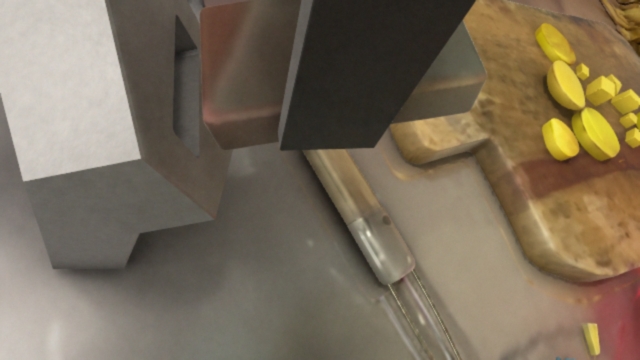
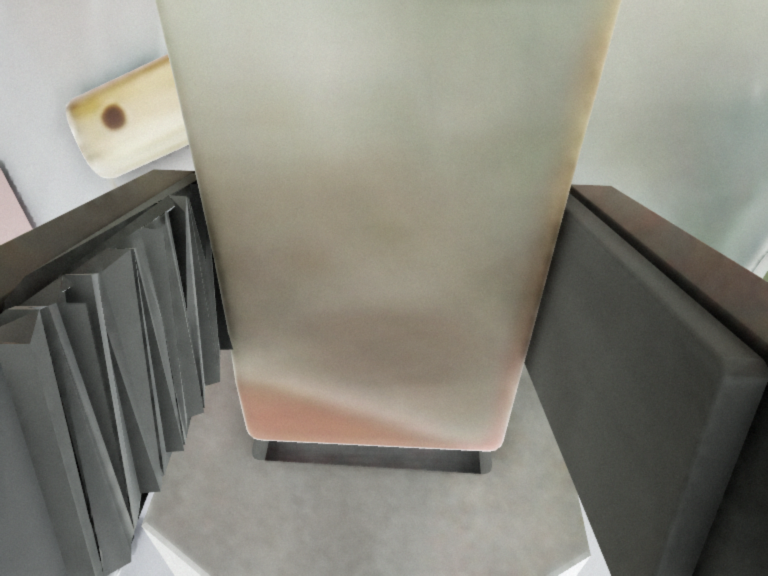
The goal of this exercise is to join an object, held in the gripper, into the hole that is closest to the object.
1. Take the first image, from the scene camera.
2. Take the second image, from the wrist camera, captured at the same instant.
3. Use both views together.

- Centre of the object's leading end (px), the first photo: (207, 78)
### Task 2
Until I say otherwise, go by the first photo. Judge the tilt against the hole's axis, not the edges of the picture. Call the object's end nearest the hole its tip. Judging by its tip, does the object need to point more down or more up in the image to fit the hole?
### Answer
down
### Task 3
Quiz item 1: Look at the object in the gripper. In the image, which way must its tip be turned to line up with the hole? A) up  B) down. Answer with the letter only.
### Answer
B
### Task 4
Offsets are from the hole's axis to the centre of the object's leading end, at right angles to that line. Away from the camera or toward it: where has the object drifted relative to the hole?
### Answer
Toward it
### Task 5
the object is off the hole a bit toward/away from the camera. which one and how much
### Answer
toward, 1.4 mm
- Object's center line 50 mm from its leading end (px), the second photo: (378, 180)
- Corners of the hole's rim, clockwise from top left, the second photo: (268, 382), (485, 395), (493, 474), (248, 459)
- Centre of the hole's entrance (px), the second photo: (373, 425)
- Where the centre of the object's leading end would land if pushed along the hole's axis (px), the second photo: (374, 432)
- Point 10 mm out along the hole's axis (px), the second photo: (373, 397)
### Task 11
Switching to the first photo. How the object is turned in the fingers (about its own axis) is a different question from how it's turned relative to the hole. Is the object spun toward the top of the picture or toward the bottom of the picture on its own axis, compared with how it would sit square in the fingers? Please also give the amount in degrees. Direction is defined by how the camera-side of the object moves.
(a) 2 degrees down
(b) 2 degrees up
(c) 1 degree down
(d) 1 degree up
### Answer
b
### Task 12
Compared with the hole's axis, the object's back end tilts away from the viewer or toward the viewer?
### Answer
Away
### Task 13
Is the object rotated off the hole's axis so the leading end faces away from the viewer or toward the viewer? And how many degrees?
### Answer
Toward, 3 degrees
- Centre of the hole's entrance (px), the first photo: (187, 84)
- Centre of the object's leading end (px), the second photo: (374, 411)
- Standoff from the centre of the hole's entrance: 7.7 mm
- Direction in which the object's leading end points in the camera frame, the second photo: [-0.02, 0.78, 0.63]
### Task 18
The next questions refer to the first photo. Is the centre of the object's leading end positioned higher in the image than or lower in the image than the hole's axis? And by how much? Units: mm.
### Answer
Higher, 0.8 mm
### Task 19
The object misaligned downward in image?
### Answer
No
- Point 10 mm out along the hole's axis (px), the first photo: (216, 78)
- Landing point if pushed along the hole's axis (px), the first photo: (185, 82)
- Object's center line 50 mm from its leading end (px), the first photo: (358, 54)
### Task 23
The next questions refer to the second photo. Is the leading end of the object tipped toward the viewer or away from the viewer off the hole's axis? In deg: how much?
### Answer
Toward, 4 degrees
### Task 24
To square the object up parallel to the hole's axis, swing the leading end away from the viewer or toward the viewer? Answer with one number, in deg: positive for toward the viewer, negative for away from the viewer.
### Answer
-4
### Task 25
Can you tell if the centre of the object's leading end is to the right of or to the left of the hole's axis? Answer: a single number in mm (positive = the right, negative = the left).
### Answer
0.3
